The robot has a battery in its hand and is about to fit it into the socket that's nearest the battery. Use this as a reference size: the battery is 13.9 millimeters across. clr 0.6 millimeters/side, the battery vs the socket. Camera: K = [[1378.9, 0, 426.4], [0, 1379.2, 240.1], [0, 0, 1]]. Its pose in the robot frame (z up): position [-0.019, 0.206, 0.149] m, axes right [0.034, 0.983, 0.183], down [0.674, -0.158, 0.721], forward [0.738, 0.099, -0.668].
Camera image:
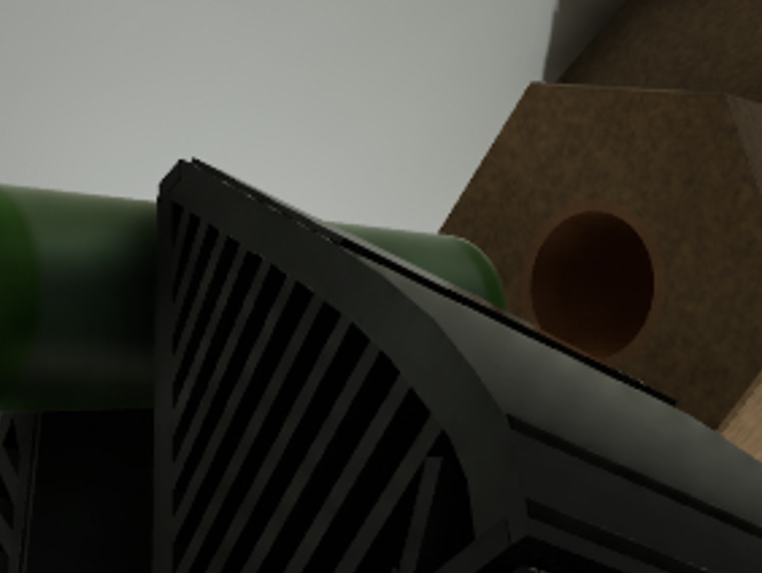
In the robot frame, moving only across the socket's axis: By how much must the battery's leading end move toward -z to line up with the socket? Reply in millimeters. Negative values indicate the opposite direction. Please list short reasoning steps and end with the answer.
Move toward the bottom of the picture ≈ -3.9 mm, along [0.64, -0.23, 0.73]
Move away from the viewer ≈ 3.6 mm, along [0.45, -0.66, -0.60]
z: -3.9 × 0.73 + 3.6 × -0.6 = -5.0 mm
So: 5.0
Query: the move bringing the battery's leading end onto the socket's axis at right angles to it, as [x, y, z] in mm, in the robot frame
[-0.9, -1.5, -5.0]
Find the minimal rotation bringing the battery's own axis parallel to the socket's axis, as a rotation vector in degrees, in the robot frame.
[1, -1, 1]
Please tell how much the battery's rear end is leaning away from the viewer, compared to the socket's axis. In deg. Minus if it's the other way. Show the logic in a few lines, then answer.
Leading end at (447, 317)
30 mm back along its center line: (176, 305)
If it were straight, that would be at (167, 302)
The difference has a component of 9.5 px toward the viewer
At about 9.02 px/mm, that's 9.5 / 9.02 = 1.1 mm
Its rear end leans asin(1.1 / 30) = 2° that way, so its leading end points away from the viewer
So: -2
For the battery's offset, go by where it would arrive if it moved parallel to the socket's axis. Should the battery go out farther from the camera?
Yes
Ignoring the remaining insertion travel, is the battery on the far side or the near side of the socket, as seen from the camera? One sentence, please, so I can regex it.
It is on the near side.
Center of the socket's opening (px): (590, 285)
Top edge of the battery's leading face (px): (452, 235)
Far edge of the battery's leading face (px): (386, 311)
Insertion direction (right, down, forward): [0.66, 0.07, 0.75]
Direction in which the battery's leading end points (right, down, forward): [0.64, 0.07, 0.77]
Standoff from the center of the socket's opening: 26.1 mm
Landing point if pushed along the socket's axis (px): (617, 325)
